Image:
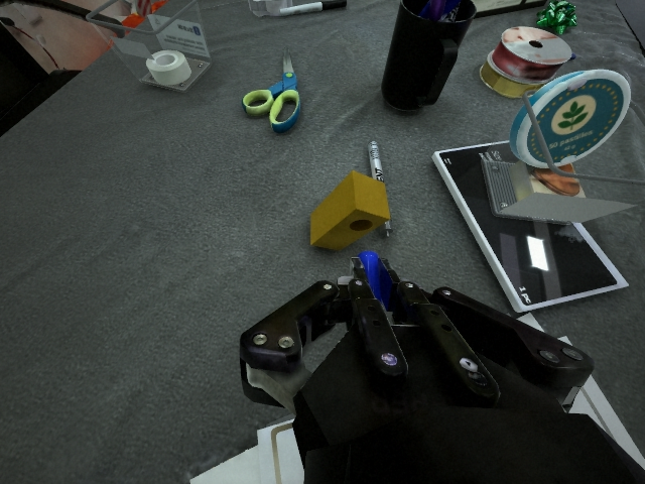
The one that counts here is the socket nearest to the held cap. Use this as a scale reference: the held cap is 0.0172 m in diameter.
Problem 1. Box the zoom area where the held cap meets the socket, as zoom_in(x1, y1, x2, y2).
zoom_in(320, 190, 430, 300)
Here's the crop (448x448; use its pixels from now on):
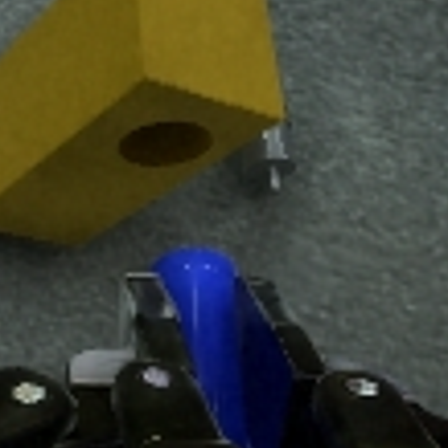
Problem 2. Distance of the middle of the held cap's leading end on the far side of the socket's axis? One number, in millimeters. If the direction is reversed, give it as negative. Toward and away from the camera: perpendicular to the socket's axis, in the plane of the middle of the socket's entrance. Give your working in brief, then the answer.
Leading end at (191, 268), socket at (165, 145)
Gap along the axis ≈ 24.7 mm
Pushed straight in, it lands at (180, 159)
Its miss has a component of 16.0 px further from the camera
Scale that way ≈ 2.2 px/mm
Offset = 16.0 / 2.2 = 7.3 mm
So: 7.3
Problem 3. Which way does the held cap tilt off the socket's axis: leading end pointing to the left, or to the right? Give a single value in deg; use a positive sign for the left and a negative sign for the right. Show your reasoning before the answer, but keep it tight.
Leading end at (191, 268)
20 mm back along its center line: (198, 360)
If it were straight, that would be at (202, 366)
The difference has a component of 3.8 px to the left
At about 5.39 px/mm, that's 3.8 / 5.39 = 0.7 mm
Its tail end leans asin(0.7 / 20) = 2° that way, so its leading end points to the right
So: -2
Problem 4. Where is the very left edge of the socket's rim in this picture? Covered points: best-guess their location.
(117, 150)
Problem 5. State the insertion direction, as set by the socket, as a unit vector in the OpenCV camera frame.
[-0.02, -0.91, 0.41]
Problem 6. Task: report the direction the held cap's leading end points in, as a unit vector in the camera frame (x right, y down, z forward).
[0.05, -0.83, 0.55]
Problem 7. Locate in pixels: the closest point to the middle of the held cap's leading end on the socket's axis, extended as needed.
(176, 257)
